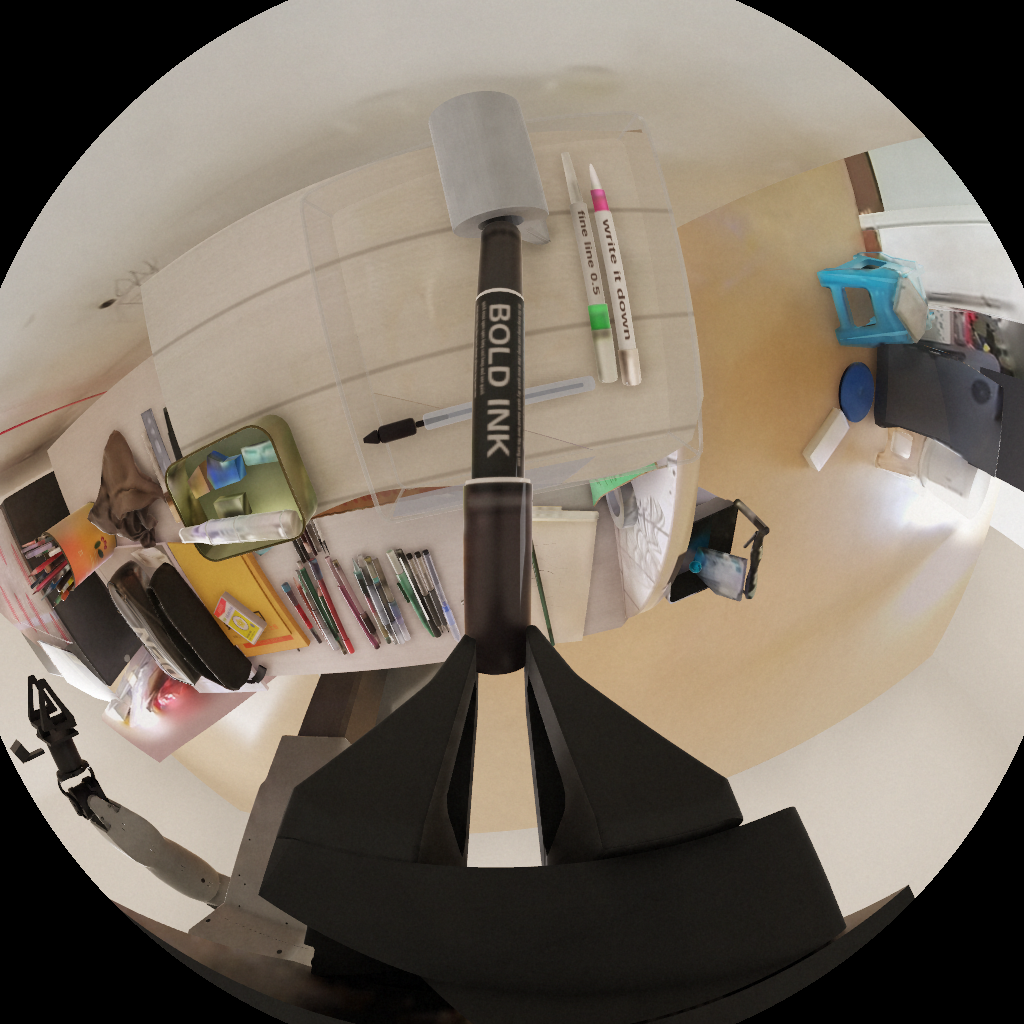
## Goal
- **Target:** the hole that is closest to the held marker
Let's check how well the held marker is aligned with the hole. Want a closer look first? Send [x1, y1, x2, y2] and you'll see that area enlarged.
[370, 190, 570, 390]
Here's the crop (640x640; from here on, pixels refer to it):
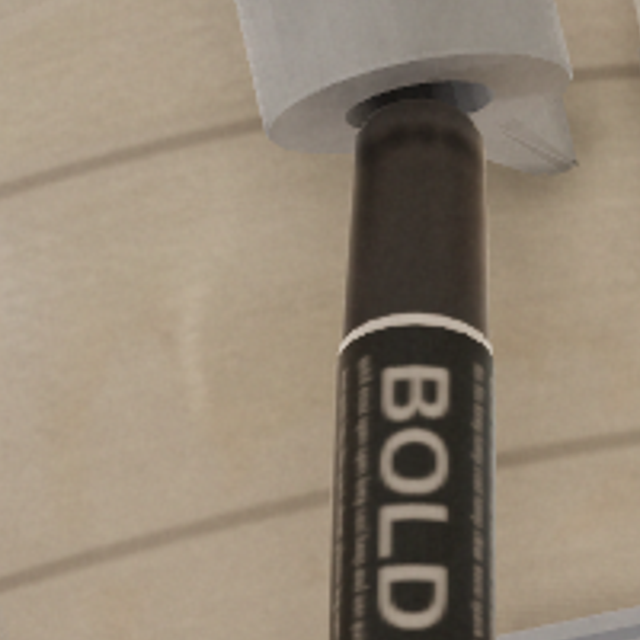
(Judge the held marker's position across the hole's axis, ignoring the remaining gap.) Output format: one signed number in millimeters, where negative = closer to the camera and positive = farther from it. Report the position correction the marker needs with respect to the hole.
5.7
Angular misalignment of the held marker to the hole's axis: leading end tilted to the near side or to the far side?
Far side
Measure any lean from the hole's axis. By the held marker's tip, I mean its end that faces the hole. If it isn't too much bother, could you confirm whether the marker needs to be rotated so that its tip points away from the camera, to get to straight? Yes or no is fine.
No
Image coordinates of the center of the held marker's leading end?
[422, 129]
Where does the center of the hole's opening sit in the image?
[419, 106]
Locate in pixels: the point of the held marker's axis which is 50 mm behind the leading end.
[417, 507]
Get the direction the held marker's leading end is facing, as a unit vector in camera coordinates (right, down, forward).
[0.00, -1.00, 0.02]
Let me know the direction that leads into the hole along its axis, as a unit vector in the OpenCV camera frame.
[-0.20, -0.88, -0.42]
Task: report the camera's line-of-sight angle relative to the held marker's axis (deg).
47 degrees
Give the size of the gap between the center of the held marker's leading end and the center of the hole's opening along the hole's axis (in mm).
4.6 mm
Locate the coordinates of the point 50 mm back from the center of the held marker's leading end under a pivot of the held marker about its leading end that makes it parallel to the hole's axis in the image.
[510, 540]
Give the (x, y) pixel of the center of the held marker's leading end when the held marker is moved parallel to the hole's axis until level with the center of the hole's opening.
[414, 93]
